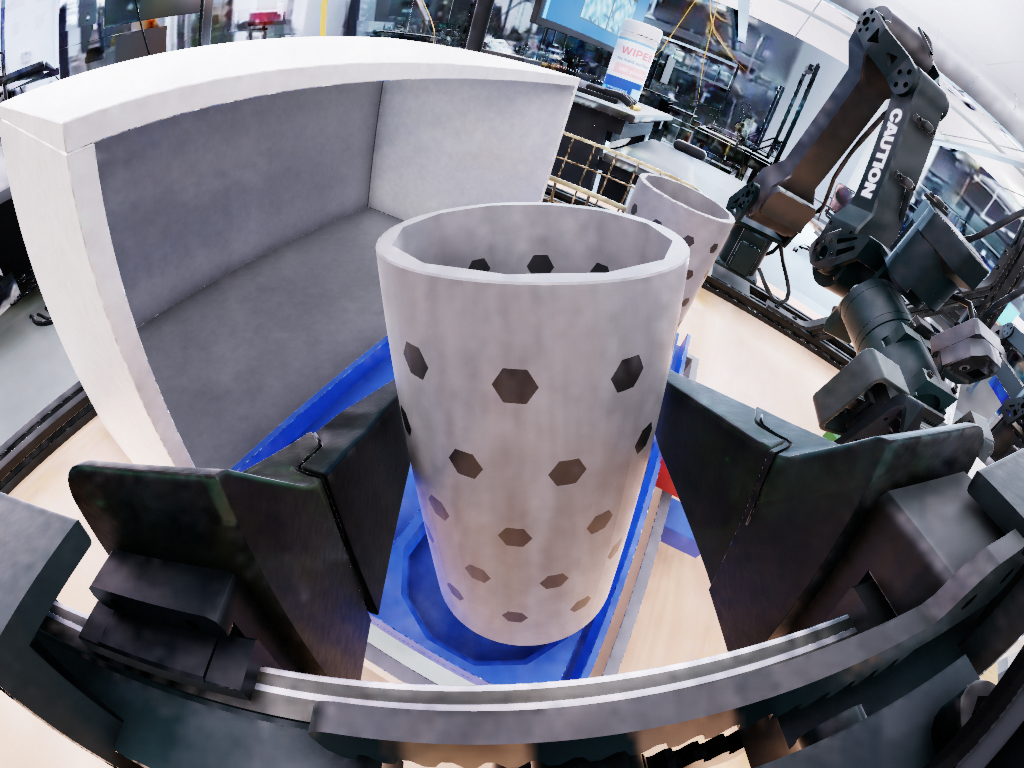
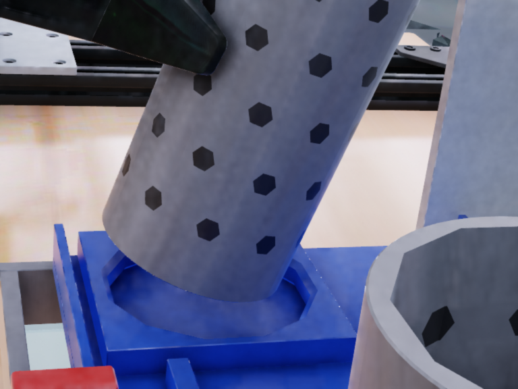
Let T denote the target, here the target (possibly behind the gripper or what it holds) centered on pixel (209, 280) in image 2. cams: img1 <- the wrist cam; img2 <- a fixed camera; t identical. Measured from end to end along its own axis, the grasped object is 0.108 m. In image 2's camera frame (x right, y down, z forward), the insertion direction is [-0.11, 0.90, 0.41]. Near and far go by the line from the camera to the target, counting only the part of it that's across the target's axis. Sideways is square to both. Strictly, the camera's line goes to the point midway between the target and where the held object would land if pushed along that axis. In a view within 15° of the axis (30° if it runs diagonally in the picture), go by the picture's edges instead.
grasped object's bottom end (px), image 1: (525, 567)
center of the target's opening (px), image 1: (495, 576)
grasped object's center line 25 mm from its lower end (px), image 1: (526, 521)
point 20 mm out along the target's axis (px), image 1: (508, 554)
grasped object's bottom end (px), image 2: (192, 246)
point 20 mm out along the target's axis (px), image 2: (215, 223)
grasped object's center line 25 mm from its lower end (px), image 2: (223, 176)
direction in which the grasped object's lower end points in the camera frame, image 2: [-0.40, 0.84, 0.36]
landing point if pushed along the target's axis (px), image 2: (188, 284)
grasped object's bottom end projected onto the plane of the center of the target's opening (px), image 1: (515, 581)
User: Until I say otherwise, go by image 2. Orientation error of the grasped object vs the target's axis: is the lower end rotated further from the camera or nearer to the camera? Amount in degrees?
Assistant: 1.2 degrees nearer
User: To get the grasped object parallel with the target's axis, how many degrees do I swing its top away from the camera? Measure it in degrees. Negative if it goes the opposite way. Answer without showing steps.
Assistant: -1.2
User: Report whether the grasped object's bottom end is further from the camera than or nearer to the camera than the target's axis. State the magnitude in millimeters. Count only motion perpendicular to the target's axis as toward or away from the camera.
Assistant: 3.8 mm nearer
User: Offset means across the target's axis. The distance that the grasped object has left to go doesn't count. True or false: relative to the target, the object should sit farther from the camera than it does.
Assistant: True
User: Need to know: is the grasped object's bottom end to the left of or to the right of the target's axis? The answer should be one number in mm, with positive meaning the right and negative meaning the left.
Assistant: -6.3
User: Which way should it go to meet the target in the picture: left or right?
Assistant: Right
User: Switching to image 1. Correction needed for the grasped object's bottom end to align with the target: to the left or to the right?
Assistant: left
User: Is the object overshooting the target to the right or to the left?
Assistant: right
